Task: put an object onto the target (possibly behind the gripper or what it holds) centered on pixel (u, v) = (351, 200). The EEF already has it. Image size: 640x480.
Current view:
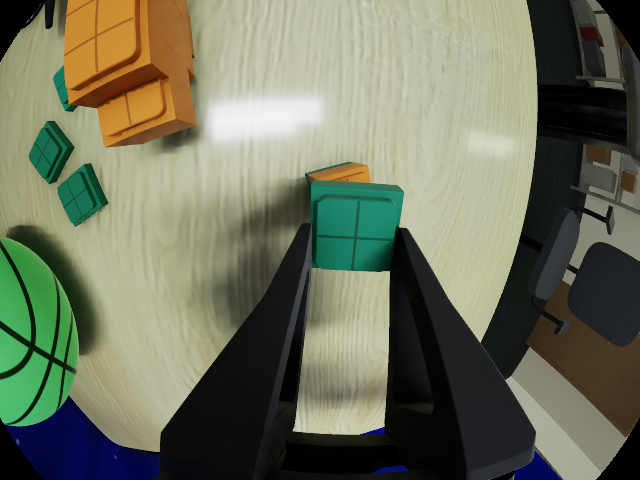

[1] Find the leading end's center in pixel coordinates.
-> (353, 222)

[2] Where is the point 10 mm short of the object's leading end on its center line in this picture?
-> (354, 232)

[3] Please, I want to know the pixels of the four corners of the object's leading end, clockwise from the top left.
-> (313, 179), (398, 185), (387, 259), (311, 255)

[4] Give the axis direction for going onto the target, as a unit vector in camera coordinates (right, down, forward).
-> [-0.27, -0.36, 0.89]

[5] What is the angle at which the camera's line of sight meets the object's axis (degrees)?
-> 22°

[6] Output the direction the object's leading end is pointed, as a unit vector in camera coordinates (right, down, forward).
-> [0.06, -0.44, 0.90]

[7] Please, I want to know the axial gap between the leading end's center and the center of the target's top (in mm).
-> 41 mm

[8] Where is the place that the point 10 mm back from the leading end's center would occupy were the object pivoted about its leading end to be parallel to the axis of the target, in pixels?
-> (364, 230)

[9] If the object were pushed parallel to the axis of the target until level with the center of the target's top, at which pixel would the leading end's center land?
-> (323, 199)

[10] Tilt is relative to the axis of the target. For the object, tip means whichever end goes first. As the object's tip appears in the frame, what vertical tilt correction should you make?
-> Tip tilted down

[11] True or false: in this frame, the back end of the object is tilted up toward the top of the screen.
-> False

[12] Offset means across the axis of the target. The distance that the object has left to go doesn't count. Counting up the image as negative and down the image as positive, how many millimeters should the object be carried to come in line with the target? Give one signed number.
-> +2 mm

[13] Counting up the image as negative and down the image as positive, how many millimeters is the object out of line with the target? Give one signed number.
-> -2 mm

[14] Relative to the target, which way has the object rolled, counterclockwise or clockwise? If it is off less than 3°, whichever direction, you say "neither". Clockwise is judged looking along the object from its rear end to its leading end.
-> clockwise

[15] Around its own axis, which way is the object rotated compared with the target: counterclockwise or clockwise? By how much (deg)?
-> clockwise, 15°

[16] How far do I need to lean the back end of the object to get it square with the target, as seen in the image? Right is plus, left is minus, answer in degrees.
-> 19°

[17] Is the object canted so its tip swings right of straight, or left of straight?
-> Right
